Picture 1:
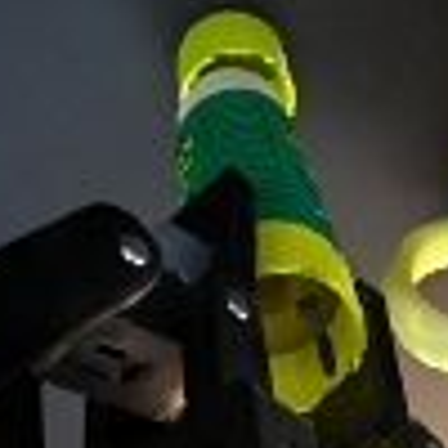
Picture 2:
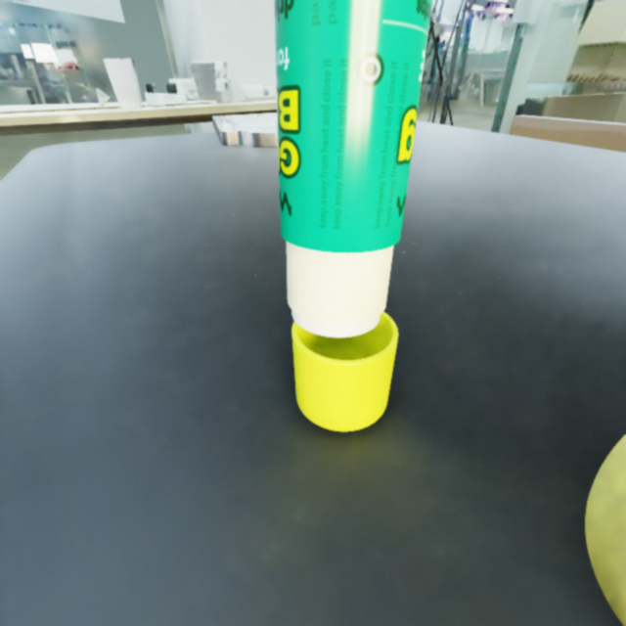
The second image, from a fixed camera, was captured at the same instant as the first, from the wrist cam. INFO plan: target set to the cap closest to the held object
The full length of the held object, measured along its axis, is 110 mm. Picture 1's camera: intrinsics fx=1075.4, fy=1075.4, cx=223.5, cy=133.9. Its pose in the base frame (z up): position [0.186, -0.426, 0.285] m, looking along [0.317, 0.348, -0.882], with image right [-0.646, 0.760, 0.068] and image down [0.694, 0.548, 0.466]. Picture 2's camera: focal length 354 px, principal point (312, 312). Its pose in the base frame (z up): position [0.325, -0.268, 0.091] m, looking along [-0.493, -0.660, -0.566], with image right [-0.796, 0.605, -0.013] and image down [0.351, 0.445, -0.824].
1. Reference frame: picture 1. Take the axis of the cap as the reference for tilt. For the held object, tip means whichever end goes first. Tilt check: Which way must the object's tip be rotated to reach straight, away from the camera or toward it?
The tip must be rotated 5.8° toward the camera.

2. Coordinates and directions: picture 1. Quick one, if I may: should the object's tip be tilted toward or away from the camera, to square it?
Toward

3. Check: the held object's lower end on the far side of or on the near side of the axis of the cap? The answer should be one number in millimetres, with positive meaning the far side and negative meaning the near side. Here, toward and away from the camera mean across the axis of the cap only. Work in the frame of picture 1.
0.2

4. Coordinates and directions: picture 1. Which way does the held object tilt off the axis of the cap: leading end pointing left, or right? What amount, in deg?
left, 1.3°

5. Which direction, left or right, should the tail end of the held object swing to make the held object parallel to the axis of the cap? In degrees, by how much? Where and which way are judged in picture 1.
left, 1.3°

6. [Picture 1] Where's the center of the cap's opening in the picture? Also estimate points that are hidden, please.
(237, 102)

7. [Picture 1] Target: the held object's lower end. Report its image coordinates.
(228, 111)

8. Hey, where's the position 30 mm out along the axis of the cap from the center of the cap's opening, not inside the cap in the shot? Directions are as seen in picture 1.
(247, 156)

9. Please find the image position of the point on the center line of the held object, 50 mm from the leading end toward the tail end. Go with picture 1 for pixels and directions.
(246, 192)

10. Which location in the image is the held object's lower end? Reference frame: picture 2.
(335, 315)

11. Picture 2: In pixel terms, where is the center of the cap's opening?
(344, 328)

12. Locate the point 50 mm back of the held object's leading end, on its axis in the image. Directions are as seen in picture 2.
(346, 112)

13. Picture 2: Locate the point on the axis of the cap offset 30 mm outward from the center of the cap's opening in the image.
(349, 228)

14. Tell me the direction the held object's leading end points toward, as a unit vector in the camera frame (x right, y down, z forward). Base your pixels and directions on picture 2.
[-0.02, 0.88, 0.48]

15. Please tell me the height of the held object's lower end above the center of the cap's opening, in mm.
4.5 mm

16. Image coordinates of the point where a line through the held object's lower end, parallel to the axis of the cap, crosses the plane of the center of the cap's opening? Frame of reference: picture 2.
(335, 328)

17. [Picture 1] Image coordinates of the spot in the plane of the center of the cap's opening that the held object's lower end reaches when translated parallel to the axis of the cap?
(227, 104)

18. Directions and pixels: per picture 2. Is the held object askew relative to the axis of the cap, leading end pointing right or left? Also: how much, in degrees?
left, 1.1°
